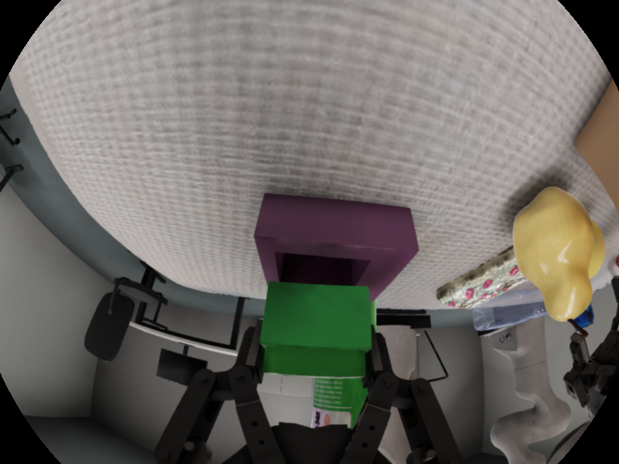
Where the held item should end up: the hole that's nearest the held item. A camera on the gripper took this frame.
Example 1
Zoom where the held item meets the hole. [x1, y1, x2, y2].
[230, 220, 410, 400]
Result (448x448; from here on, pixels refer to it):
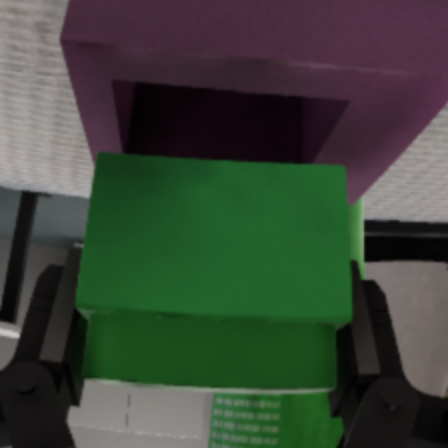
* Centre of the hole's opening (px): [221, 137]
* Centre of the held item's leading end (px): [215, 202]
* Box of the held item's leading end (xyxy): [96, 151, 345, 236]
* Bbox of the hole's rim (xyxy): [111, 79, 351, 178]
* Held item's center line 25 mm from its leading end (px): [211, 288]
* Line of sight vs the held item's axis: 69°
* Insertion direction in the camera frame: [0.07, -0.82, 0.56]
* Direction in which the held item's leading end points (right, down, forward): [0.06, -0.79, 0.61]
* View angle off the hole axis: 66°
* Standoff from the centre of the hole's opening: 21 mm
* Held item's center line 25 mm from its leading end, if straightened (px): [209, 288]
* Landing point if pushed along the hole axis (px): [219, 137]

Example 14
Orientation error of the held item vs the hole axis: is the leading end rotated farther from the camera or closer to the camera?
Farther

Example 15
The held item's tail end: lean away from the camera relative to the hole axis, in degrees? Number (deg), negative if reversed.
-3

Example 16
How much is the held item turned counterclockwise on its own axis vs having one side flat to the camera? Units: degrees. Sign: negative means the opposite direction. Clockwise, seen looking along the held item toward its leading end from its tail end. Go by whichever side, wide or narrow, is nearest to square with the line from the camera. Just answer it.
-2

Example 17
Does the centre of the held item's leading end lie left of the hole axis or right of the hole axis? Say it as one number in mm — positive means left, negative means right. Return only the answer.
1

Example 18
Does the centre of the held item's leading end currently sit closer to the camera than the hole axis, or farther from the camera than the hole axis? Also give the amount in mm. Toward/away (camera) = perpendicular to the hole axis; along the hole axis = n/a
0 mm

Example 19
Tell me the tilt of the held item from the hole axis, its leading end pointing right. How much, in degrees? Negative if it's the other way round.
-1

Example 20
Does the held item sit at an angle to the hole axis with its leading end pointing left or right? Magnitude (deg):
1° left
